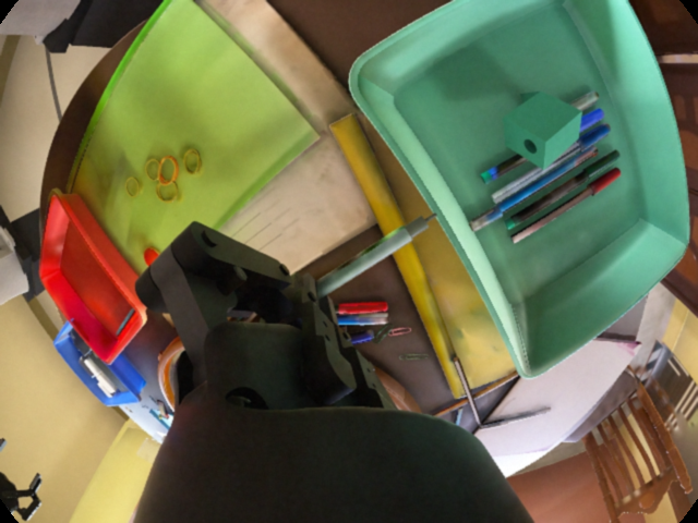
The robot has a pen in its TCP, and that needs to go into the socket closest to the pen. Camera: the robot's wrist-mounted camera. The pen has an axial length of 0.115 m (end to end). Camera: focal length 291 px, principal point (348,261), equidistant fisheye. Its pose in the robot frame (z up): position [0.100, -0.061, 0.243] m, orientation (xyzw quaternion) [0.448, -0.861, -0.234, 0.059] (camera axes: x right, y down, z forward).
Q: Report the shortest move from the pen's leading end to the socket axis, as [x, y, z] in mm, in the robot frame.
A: [-4.0, 0.7, -2.2]
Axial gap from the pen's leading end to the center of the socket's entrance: 79.3 mm

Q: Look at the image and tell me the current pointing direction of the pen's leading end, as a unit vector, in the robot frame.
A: [-0.02, -0.99, -0.13]

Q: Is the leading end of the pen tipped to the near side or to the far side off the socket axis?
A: Near side

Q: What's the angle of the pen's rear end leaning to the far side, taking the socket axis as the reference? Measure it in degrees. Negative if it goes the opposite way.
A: 9
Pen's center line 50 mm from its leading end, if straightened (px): (361,271)
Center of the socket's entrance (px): (530,146)

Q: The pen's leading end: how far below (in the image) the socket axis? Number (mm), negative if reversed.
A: -2.9

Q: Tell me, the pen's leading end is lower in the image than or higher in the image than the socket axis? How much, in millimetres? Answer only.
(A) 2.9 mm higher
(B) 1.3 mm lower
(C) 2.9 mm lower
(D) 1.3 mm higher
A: A

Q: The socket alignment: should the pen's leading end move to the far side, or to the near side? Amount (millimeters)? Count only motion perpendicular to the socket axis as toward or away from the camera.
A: Far side, 3.6 mm

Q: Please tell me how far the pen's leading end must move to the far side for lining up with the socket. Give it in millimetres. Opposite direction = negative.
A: 3.6
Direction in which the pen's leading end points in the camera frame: [0.82, -0.53, -0.23]

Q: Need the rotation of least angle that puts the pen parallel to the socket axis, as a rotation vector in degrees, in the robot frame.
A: [10, 0, 1]
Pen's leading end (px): (436,213)

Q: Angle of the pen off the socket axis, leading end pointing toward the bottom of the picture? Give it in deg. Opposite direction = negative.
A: 5
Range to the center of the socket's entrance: 19.6 cm
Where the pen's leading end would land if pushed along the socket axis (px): (530,140)
